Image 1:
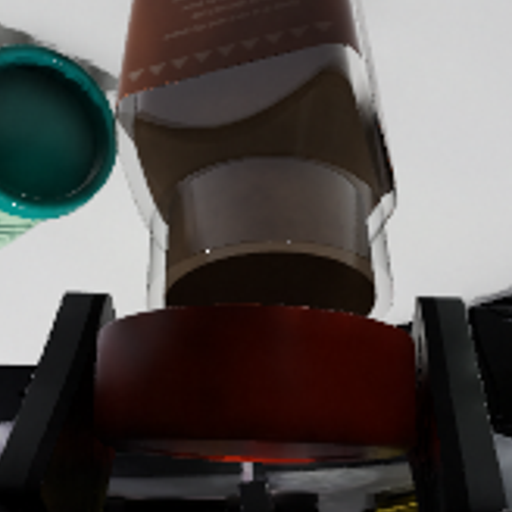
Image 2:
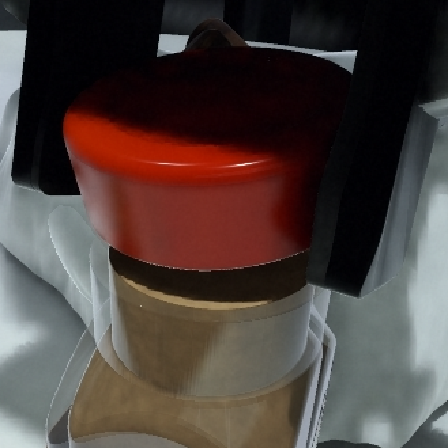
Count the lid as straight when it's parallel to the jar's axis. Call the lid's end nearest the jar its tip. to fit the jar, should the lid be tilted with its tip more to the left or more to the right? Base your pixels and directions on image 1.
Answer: left

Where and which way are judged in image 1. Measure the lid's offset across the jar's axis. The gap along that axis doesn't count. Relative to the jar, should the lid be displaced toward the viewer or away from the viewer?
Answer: Away from the viewer

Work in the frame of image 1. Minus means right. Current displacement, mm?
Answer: 2 mm

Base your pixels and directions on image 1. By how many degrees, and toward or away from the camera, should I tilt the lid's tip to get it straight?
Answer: 12 degrees, away from the camera.
